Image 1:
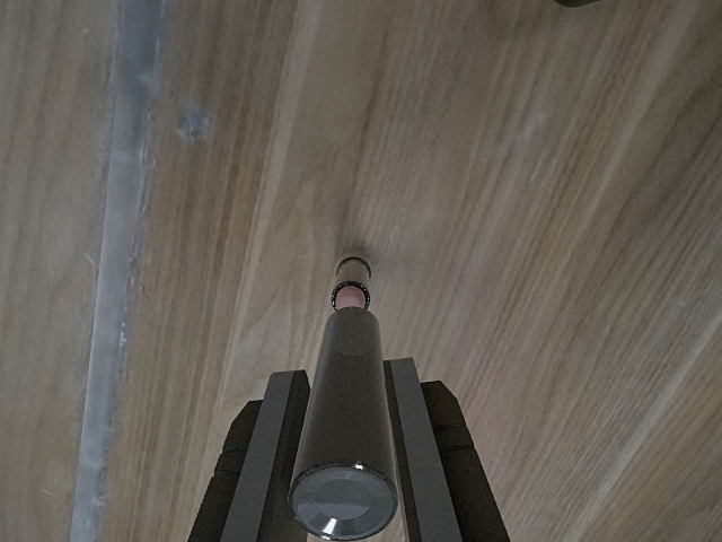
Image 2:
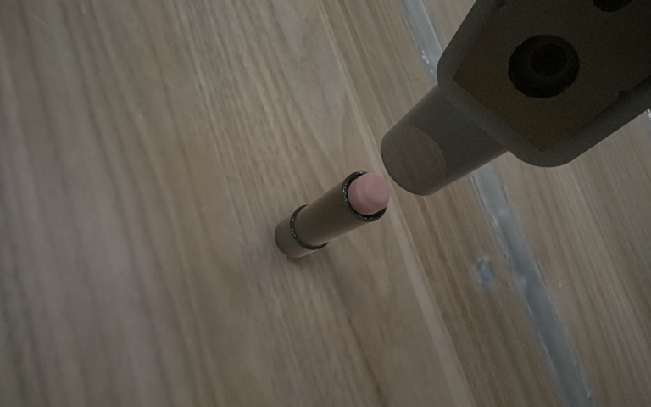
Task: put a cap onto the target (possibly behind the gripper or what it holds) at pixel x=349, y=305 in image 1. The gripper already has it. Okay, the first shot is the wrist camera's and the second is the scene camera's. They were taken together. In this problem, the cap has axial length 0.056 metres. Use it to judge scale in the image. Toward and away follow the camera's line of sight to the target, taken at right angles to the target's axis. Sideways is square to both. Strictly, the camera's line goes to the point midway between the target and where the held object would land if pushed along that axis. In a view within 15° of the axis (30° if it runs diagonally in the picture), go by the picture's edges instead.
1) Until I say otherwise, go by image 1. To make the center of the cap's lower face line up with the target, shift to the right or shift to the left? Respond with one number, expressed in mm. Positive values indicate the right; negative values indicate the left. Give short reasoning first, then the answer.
Leading end at (352, 332), target at (349, 305)
Gap along the axis ≈ 19.4 mm
Pushed straight on, it lands at (354, 310)
Its miss has a component of 4.8 px to the right
Scale that way ≈ 2.59 px/mm
Offset = 4.8 / 2.59 = 1.9 mm
=> -1.9

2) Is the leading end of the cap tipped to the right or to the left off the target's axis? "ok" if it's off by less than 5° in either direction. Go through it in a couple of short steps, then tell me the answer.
Leading end at (352, 332)
50 mm back along its center line: (345, 470)
If it were straight, that would be at (342, 454)
The difference has a component of 4.1 px to the right
At about 5.59 px/mm, that's 4.1 / 5.59 = 0.7 mm
Its rear end leans asin(0.7 / 50) = 1° that way, so its leading end points to the left
=> ok

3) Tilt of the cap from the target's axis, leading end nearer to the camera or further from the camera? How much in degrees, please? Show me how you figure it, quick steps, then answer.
If it were straight, the cap would be seen about 25° from end-on
It's seen about 29° from end-on
Its rear end leans 29 - 25 = 4° further from the camera, so its leading end points nearer to the camera
=> 4° nearer

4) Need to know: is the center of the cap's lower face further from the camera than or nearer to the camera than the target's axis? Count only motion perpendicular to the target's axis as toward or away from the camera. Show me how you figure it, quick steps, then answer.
Image 1: leading end at (352, 332), target at (349, 305)
Image 2: leading end at (414, 159), target at (378, 188)
Let g be the gap along the axis, d the offset away from image 1's camera, and s the offset to the right in image 1
s ≈ 1.8 mm
In image 1 it looks 8.4 mm out along the axis: 0.35 g + 0.94 d - 0.02 s = 8.4
In image 2 it looks 10.8 mm out along the axis: 0.63 g + 0.02 d - 0.78 s = 10.8
Solving: g = 19.3 mm, d = 1.8 mm
=> further
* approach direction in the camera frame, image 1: [0.01, -0.25, 0.97]
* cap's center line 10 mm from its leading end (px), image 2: (442, 138)
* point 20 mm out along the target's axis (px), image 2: (425, 161)
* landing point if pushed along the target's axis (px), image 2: (371, 185)

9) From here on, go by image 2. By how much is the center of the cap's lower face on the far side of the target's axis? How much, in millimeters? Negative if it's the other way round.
-1.8
